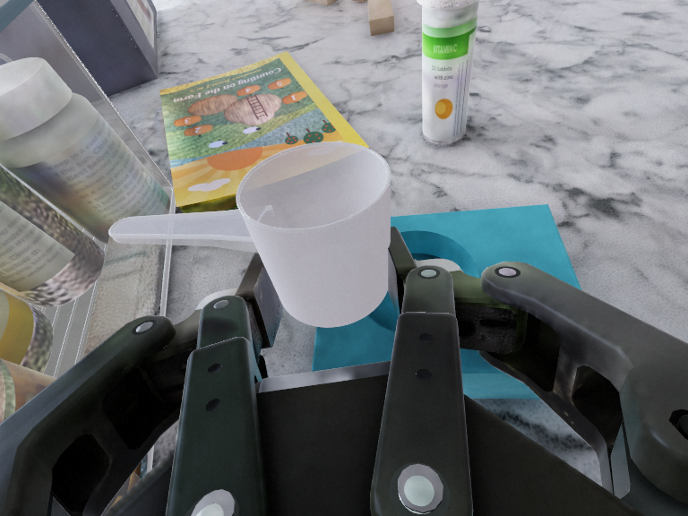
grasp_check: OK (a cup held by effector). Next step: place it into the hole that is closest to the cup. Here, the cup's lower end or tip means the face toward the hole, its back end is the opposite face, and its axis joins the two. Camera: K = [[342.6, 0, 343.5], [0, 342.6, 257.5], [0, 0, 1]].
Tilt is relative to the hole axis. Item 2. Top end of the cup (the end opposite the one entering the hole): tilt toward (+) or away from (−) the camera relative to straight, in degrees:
-7.7°
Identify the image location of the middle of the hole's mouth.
(414, 277)
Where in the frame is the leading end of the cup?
(334, 281)
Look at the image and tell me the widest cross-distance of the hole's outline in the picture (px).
125 px
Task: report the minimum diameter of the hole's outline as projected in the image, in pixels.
104 px
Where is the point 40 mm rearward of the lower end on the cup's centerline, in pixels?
(316, 200)
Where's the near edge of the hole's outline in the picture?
(431, 334)
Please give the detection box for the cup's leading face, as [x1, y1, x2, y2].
[279, 243, 389, 329]
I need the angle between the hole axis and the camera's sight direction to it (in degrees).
31.9 degrees
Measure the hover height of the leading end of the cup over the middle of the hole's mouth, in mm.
6.5 mm
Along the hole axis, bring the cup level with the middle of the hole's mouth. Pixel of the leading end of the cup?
(337, 289)
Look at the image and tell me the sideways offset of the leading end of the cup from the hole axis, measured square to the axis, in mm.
32.0 mm
